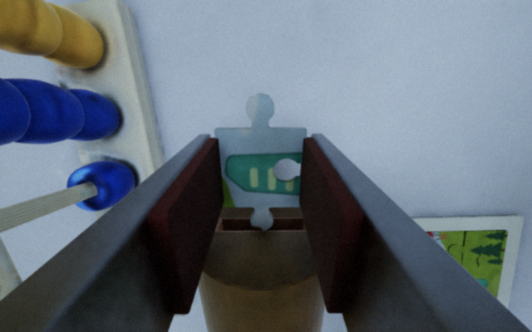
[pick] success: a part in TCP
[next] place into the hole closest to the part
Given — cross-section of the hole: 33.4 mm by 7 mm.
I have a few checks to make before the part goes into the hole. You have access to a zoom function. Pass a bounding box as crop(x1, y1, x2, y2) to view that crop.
crop(160, 60, 370, 270)
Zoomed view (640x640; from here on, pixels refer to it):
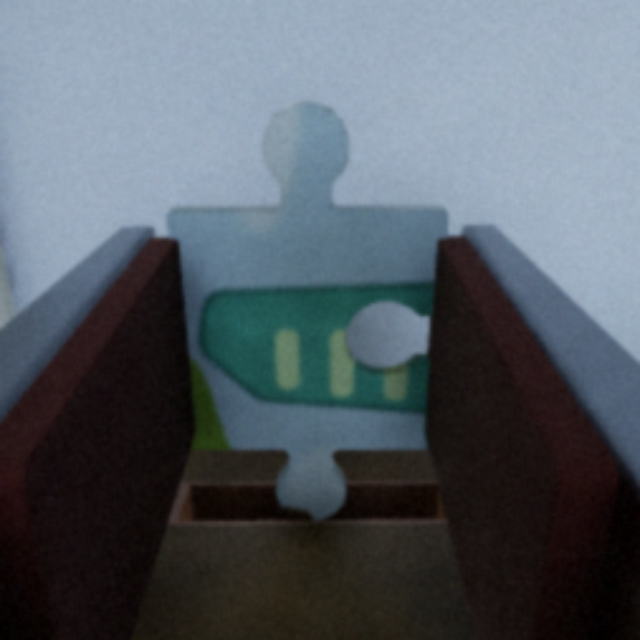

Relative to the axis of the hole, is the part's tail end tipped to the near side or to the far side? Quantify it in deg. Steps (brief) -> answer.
If it were straight, the part would be seen about 49° from end-on
It's seen about 51° from end-on
Its tail end leans 51 - 49 = 2° to the far side, so its leading end points to the near side
So: 2° to the far side

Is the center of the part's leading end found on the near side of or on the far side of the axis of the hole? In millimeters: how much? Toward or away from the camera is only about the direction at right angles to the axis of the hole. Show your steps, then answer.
Leading end at x=311, y=515, hole at x=313, y=501
Gap along the axis ≈ 0.6 mm
Pushed straight in, it lands at x=311, y=519
Its miss has a component of 17.4 px to the near side
Scale that way ≈ 5.35 px/mm
Offset = 17.4 / 5.35 = 3.3 mm
So: 3.3 mm to the near side

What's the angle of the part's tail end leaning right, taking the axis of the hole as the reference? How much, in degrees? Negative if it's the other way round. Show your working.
Leading end at x=311, y=515
30 mm back along its center line: x=308, y=288
If it were straight, that would be at x=305, y=292
The difference has a component of 3.2 px right
At about 9.46 px/mm, that's 3.2 / 9.46 = 0.3 mm
Its tail end leans asin(0.3 / 30) = 1° that way, so its leading end points left
So: +1

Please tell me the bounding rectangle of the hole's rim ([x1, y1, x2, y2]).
[178, 483, 447, 521]

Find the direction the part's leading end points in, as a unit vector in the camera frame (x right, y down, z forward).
[0.00, 0.92, 0.40]
